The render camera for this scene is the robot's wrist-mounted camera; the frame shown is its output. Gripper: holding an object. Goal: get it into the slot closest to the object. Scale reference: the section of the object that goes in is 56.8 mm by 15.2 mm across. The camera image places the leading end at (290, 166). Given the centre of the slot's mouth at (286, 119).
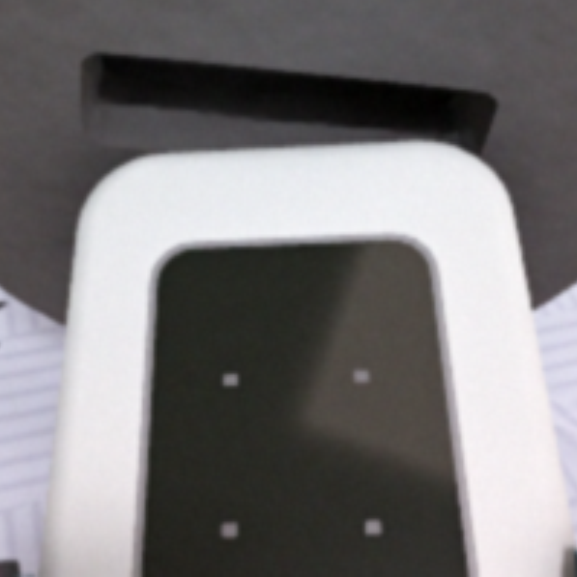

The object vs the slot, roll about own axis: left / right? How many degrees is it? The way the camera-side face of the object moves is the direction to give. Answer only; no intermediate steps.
11° left
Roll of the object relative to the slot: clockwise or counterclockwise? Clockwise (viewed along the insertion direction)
Counterclockwise
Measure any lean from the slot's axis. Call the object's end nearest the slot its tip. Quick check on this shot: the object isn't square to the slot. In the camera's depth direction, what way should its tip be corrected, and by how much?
Away from the camera, 19°
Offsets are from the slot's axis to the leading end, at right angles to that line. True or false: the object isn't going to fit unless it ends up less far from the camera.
True
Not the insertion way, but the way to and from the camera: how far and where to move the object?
5.7 mm closer to the camera
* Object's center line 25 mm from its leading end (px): (296, 336)
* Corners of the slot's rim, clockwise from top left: (79, 49), (503, 93), (470, 181), (80, 143)
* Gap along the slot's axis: 3.6 mm
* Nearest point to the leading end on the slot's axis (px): (286, 135)
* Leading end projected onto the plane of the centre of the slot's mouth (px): (289, 150)
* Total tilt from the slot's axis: 19°
